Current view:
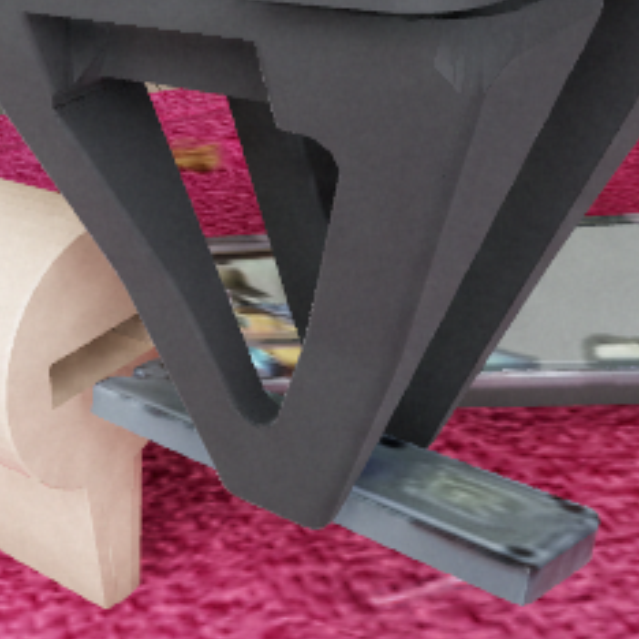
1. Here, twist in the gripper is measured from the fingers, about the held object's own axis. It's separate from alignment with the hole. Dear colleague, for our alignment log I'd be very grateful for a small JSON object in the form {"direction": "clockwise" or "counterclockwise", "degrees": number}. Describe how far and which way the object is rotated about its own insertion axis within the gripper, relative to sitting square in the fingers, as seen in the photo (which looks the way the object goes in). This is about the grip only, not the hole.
{"direction": "clockwise", "degrees": 11}
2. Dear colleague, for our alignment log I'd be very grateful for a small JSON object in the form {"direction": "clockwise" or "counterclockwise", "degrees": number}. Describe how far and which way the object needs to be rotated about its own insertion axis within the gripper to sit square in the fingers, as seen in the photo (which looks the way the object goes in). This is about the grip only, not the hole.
{"direction": "counterclockwise", "degrees": 11}
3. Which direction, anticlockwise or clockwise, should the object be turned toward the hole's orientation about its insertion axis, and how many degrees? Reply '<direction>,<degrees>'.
anticlockwise,13
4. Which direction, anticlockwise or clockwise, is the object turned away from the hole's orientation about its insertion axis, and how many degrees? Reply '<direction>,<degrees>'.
clockwise,13
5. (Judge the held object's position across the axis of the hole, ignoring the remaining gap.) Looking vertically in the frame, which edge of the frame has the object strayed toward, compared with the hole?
The bottom edge
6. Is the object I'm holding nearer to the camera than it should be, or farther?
It's farther than it should be.
